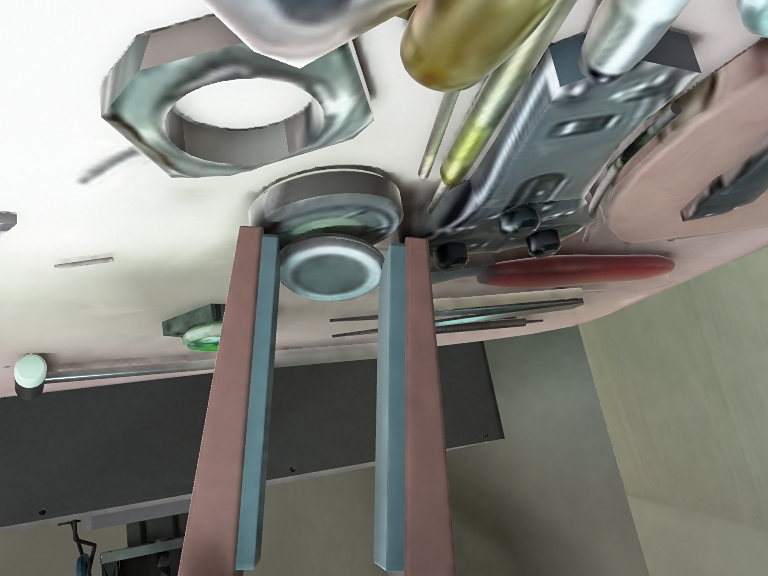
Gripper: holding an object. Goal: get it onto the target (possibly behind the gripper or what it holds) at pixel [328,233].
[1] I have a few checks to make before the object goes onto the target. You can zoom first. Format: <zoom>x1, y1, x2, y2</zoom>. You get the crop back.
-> <zoom>200, 70, 510, 380</zoom>
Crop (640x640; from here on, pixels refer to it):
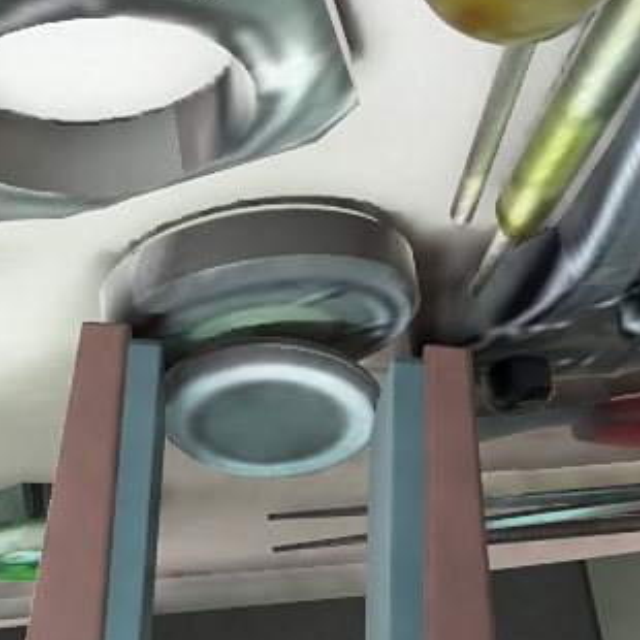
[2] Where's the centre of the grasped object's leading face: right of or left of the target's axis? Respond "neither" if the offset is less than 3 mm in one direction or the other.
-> neither
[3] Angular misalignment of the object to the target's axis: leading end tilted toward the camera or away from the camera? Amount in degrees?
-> away, 17°
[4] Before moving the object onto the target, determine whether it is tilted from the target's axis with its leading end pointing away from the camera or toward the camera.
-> away
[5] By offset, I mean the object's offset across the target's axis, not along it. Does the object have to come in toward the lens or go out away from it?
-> in
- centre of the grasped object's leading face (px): (270, 399)
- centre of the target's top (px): (265, 337)
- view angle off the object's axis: 55°
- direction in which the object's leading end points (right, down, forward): [-0.02, -0.84, 0.54]
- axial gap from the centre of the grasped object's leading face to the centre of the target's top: 4.6 mm
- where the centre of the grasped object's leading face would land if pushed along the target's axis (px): (264, 359)
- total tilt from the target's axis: 19°
